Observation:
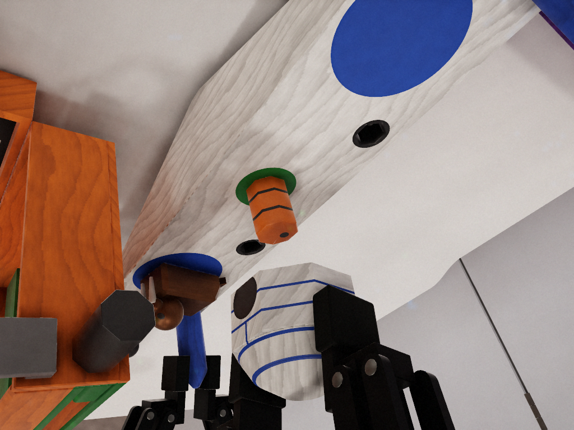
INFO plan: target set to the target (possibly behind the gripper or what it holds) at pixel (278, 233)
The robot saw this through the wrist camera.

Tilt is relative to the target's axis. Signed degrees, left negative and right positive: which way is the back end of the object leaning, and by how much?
-6.6°
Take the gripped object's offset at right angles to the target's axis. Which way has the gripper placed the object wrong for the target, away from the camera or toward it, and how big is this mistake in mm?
Toward the camera, 2.2 mm.
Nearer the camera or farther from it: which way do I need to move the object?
Farther from it.
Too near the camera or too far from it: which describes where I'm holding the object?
Too near the camera.
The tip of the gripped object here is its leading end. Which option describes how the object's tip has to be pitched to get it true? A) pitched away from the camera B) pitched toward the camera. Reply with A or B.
B
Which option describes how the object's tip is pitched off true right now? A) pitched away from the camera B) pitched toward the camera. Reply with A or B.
A
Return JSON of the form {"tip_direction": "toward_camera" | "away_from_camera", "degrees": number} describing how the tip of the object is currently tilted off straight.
{"tip_direction": "away_from_camera", "degrees": 6.6}
